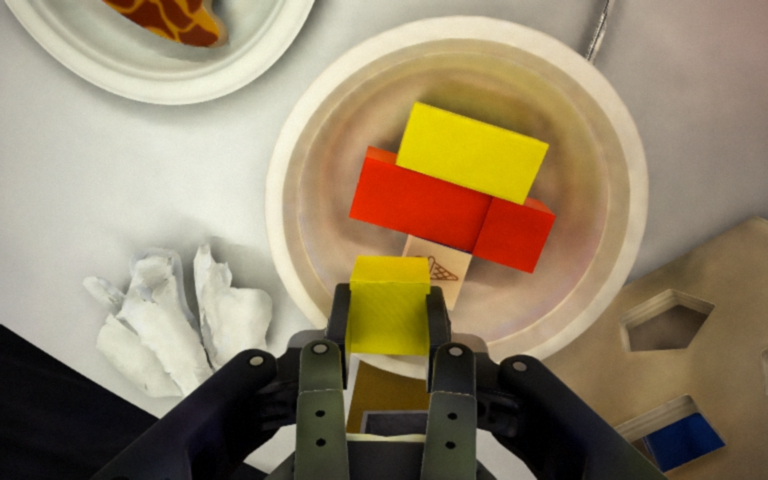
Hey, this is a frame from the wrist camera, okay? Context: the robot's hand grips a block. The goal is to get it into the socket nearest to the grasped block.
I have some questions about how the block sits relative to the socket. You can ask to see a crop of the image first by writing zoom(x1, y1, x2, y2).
zoom(210, 120, 570, 480)
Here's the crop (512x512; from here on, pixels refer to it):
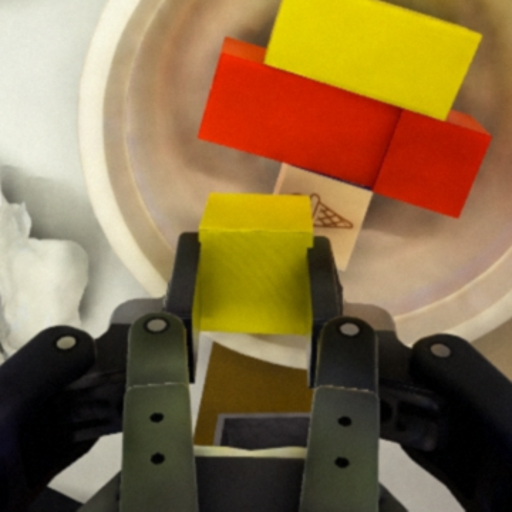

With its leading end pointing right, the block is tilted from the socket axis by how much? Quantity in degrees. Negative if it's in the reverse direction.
-5.3

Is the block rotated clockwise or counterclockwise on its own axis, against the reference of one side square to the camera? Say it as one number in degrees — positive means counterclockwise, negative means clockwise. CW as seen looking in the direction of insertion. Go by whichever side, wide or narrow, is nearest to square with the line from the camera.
-1.5

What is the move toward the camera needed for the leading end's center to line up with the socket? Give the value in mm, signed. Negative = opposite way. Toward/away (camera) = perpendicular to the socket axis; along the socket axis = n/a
-4

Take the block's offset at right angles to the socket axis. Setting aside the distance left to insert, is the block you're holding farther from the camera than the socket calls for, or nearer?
Nearer

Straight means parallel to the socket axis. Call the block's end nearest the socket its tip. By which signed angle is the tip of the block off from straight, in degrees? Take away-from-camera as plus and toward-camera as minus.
-3.4°

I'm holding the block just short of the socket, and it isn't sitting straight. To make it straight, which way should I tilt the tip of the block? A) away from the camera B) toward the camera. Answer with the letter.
A
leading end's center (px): (255, 308)
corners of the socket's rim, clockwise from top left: (224, 418), (317, 416), (319, 488), (213, 488)
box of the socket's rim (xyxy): [213, 416, 319, 488]
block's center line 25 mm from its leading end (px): (257, 227)
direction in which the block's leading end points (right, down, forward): [-0.02, 0.96, 0.29]
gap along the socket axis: 55 mm
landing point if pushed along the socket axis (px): (267, 459)
